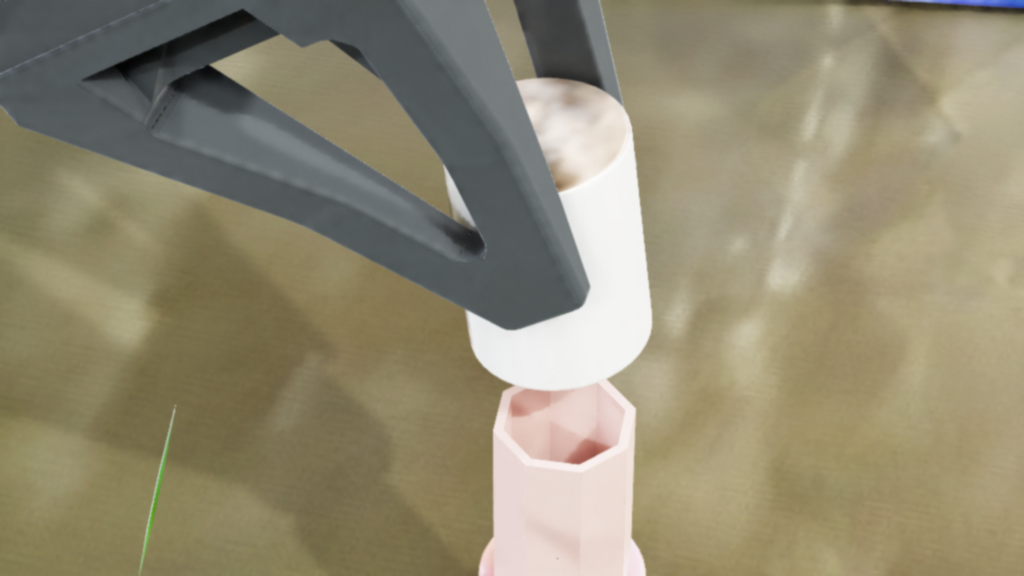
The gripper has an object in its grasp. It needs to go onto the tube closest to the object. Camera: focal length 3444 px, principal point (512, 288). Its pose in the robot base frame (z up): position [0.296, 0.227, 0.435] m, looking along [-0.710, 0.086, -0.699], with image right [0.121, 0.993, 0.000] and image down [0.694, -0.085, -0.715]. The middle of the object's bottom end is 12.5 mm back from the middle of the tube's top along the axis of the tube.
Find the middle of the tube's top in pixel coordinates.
(564, 420)
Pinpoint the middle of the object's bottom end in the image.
(561, 330)
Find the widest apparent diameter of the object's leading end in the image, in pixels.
183 px
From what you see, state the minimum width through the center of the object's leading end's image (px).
122 px
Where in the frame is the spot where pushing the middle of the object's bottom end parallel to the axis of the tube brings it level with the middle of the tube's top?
(560, 391)
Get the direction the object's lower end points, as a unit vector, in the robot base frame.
[0.07, 0.10, -0.99]
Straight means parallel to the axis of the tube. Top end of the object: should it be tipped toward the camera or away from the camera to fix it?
toward
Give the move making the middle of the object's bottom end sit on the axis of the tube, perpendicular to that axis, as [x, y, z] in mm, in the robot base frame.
[5.7, -0.1, 0.0]
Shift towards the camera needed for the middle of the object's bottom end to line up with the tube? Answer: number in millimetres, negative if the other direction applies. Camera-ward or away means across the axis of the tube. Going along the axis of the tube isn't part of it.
5.7
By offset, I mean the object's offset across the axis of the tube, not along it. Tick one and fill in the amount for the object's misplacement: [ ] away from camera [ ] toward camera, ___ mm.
Away from camera, 5.7 mm
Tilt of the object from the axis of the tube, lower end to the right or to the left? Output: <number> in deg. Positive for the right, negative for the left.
6
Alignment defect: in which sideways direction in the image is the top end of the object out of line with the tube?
Left
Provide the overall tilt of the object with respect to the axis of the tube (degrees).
7°
